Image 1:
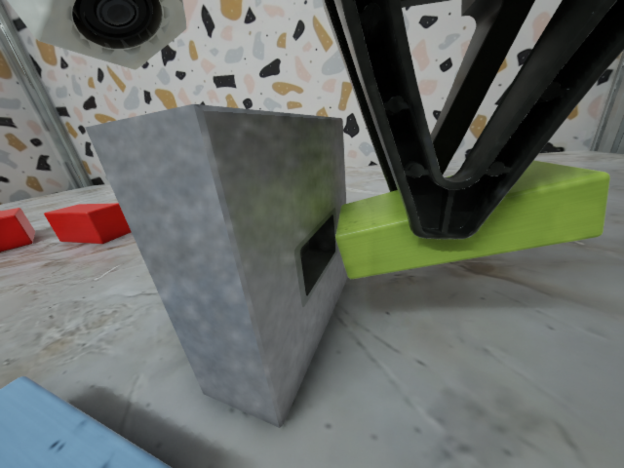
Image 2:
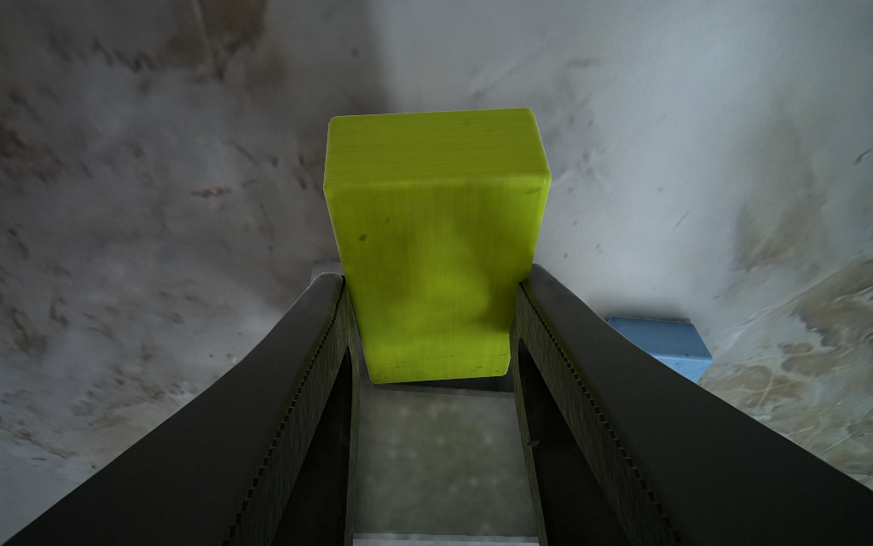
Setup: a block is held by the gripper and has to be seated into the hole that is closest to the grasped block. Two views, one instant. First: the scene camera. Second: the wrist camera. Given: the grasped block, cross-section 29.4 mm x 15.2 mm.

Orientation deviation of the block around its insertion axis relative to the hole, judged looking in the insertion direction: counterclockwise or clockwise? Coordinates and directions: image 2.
counterclockwise
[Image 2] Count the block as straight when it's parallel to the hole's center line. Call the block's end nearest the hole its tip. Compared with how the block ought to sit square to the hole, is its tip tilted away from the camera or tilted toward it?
Away from the camera
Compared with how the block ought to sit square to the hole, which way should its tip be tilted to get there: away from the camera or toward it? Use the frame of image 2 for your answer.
Toward it
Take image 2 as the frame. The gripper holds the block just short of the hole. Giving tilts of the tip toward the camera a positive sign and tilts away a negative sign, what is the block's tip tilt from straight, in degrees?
-16°
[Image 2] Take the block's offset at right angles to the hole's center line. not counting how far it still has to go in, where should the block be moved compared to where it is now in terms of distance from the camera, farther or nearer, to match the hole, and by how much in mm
farther, 4 mm
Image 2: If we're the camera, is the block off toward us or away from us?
toward us
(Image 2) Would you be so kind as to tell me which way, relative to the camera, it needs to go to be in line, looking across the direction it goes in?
Away from the camera
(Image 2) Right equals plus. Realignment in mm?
4 mm
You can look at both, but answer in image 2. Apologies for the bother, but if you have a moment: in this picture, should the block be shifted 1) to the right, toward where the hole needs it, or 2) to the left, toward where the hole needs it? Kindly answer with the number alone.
1
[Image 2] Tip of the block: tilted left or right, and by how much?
Right by 8°
